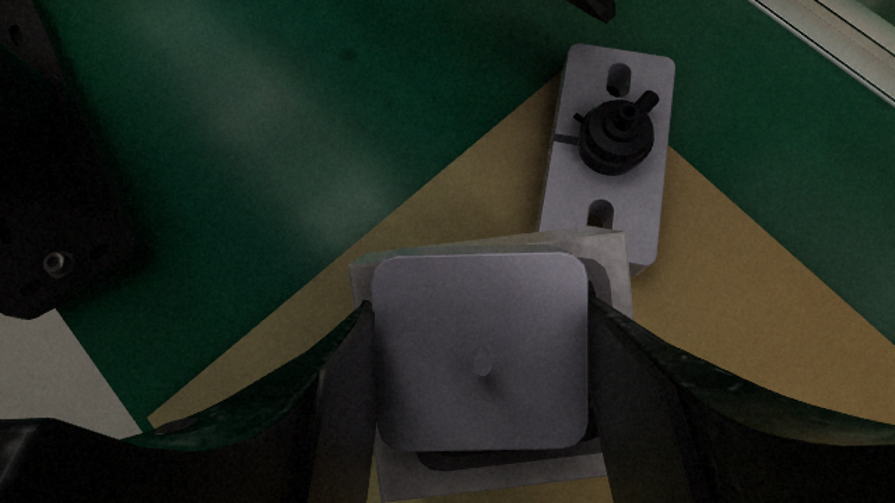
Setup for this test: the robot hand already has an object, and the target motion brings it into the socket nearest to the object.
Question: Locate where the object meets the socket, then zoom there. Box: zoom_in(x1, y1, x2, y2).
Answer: zoom_in(260, 93, 670, 503)
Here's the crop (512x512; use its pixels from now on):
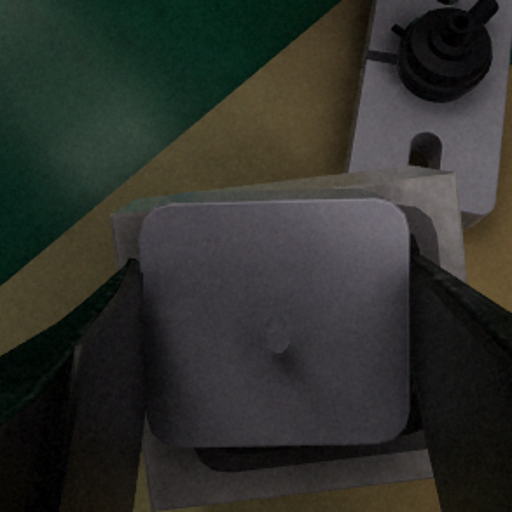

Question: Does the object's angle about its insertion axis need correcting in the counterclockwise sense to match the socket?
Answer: Yes.

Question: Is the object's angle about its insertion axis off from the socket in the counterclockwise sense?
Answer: No.

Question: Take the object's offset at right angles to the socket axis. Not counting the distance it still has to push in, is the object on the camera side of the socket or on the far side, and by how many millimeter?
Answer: On the camera side, 14.3 mm.

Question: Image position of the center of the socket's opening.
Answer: (313, 341)

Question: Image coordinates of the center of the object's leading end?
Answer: (271, 299)

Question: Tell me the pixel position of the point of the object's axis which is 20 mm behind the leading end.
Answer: (275, 324)

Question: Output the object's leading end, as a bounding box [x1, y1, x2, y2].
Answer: [151, 187, 389, 407]

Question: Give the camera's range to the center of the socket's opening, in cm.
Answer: 16.7 cm

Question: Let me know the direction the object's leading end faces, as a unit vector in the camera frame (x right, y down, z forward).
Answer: [0.02, -0.10, 0.99]

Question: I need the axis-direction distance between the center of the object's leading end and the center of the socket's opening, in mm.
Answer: 4.7

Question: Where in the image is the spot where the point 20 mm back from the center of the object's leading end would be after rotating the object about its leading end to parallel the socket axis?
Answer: (277, 323)

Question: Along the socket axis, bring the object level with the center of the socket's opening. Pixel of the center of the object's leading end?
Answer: (270, 294)
